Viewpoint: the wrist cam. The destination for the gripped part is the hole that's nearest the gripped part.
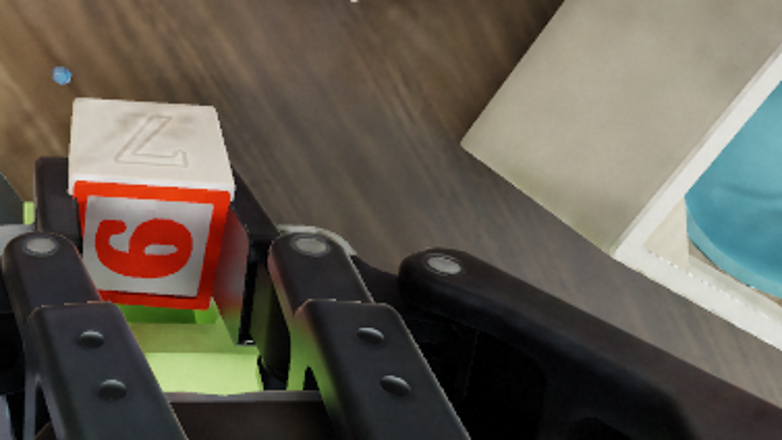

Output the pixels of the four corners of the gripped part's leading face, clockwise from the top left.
(64,208), (196,218), (213,315), (59,303)
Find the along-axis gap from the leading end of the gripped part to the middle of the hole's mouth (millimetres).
2.3 mm
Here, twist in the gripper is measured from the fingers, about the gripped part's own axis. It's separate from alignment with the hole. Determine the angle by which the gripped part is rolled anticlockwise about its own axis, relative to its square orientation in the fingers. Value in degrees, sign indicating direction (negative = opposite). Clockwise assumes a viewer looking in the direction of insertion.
-6
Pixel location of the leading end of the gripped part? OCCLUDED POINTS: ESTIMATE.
(132,257)
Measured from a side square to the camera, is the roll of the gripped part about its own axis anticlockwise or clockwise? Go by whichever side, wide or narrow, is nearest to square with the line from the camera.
anticlockwise
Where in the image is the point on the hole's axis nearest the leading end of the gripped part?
(132,259)
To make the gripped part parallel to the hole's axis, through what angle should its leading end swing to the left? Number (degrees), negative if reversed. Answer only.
-1
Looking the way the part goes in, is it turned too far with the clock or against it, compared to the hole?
With it
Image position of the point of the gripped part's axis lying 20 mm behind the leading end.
(142,181)
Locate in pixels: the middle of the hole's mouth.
(132,267)
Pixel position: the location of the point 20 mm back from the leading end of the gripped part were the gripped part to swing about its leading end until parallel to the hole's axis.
(140,181)
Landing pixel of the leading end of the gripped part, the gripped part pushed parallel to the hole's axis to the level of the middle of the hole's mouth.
(132,265)
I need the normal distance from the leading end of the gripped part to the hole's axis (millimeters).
0.7 mm
